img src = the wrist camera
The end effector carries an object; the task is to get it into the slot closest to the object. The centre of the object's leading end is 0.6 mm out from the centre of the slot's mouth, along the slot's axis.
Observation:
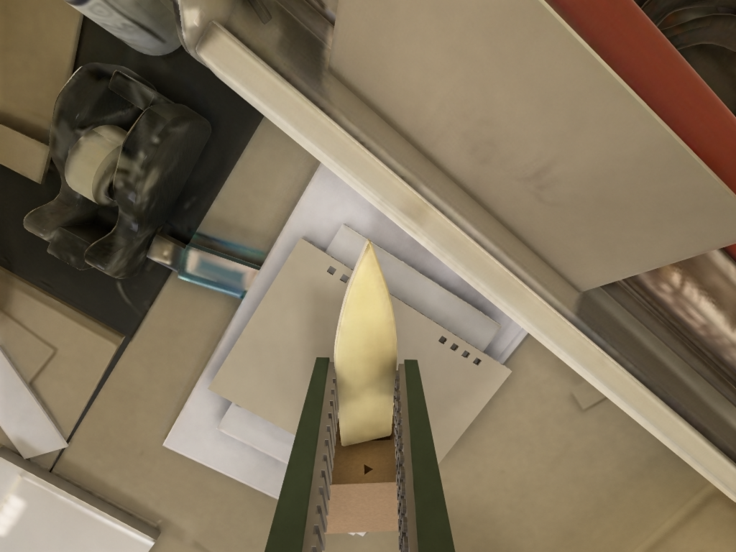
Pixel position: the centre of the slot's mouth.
(366, 435)
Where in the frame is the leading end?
(366, 438)
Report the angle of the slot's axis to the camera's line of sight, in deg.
34°
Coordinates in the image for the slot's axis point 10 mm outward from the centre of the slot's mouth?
(365, 421)
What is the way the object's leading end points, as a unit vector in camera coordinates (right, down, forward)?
[0.00, 0.83, 0.56]
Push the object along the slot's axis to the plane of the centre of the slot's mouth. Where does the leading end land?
(366, 439)
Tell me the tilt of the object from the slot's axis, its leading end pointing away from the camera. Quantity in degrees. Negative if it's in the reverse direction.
4
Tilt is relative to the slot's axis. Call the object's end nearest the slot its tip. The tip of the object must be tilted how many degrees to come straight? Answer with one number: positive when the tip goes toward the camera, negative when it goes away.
+4°
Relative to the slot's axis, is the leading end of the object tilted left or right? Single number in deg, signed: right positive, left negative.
-1
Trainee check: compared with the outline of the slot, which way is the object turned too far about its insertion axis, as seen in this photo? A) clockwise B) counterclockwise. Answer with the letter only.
B
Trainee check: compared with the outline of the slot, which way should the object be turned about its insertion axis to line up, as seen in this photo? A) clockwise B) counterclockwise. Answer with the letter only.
A
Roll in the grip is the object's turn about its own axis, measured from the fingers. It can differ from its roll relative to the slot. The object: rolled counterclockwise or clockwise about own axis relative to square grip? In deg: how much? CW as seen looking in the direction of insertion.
counterclockwise, 15°
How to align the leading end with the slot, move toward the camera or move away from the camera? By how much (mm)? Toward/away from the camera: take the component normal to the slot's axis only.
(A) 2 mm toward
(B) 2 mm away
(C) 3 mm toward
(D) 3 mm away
B
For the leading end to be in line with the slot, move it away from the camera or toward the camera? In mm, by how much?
away, 2 mm
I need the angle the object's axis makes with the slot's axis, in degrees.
4°
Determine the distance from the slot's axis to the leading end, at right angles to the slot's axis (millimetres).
2 mm
